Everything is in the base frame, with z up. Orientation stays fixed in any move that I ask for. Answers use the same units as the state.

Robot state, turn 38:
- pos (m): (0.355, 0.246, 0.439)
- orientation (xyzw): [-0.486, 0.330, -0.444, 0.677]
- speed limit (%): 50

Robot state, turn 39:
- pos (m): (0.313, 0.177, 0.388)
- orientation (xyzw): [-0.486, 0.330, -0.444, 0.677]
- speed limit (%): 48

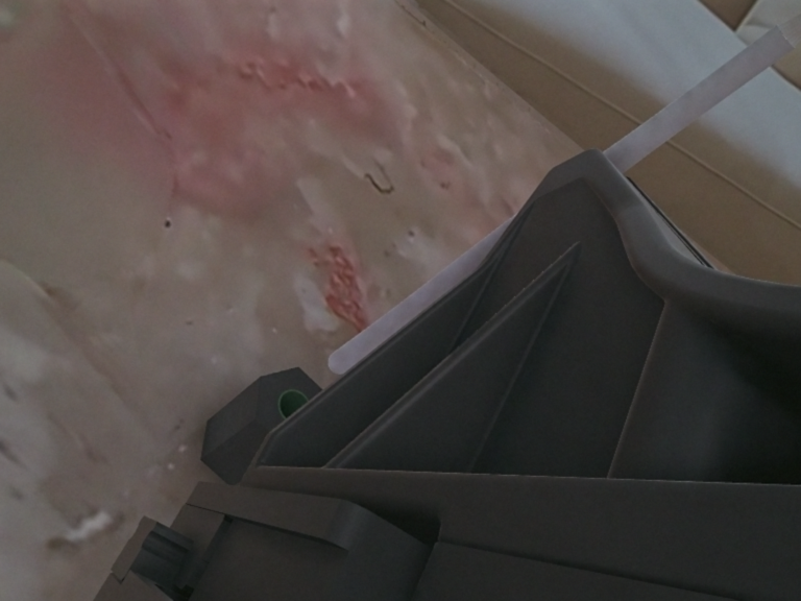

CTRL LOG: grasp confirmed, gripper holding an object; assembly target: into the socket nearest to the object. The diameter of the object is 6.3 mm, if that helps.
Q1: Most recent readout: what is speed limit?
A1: 48%
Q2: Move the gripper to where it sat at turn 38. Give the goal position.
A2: (0.355, 0.246, 0.439)
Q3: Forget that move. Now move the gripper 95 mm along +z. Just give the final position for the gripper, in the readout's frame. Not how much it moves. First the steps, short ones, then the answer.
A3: Now at (0.313, 0.177, 0.388)
Move by (0.000, 0.000, 0.095)
x: 0.313 + 0.000 = 0.313
y: 0.177 + 0.000 = 0.177
z: 0.388 + 0.095 = 0.483
Answer: (0.313, 0.177, 0.483)
